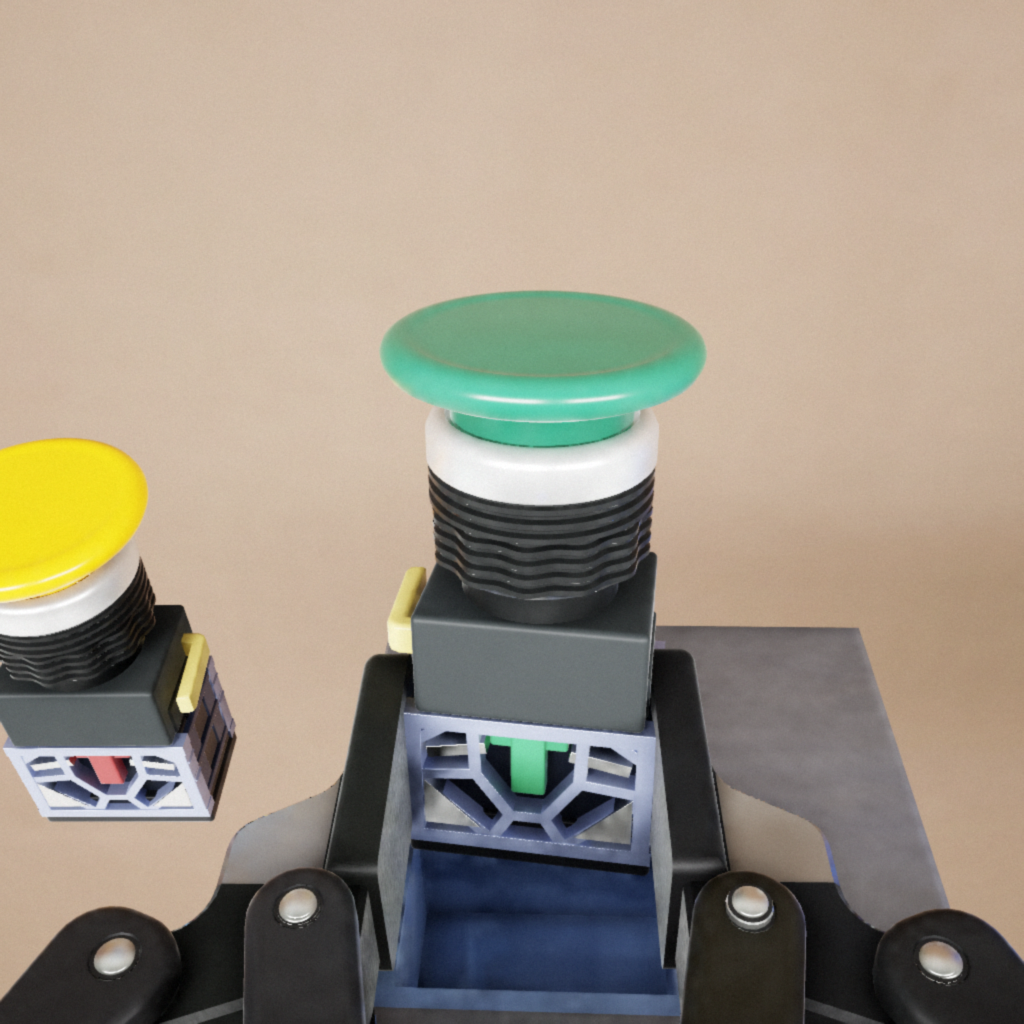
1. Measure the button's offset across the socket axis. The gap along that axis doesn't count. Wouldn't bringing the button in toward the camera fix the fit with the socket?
Yes

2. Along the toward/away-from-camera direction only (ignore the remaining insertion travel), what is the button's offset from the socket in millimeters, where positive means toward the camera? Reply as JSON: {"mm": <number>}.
{"mm": -9.4}

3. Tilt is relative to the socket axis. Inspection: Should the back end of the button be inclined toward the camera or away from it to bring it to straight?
The back end should be inclined 7.6° toward the camera.

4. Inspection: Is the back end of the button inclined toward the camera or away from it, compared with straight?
The back end is inclined 7.6° away from the camera.

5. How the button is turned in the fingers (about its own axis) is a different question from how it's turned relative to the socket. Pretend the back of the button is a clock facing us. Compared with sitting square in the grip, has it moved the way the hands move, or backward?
It has moved the way the hands move, 7.5°.

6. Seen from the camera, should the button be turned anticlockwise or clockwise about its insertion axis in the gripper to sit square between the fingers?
Anticlockwise

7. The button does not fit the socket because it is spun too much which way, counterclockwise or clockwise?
clockwise

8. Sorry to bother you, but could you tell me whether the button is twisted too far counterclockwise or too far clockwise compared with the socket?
Clockwise
